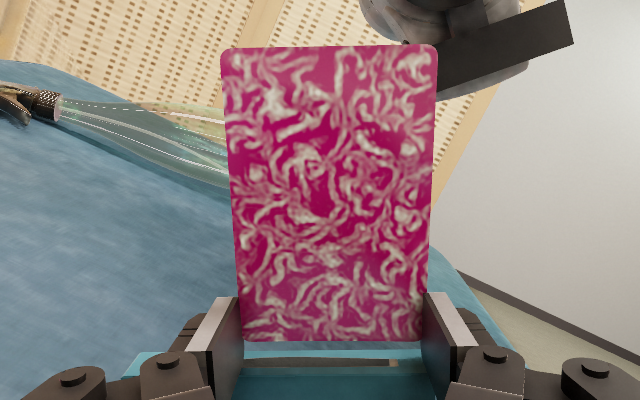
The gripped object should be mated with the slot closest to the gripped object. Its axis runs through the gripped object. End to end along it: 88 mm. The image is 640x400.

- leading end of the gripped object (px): (332, 341)
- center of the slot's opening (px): (290, 361)
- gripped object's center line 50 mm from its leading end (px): (330, 186)
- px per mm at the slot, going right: 3.2
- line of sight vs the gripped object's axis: 57 degrees
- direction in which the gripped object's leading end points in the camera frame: [0.02, 0.96, 0.29]
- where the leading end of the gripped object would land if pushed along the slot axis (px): (332, 358)

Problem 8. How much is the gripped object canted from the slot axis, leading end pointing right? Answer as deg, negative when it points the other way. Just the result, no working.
0

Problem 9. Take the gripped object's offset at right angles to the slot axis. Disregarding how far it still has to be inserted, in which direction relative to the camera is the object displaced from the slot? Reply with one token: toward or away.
away

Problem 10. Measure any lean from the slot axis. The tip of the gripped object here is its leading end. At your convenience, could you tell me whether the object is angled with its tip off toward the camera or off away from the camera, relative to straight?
Away
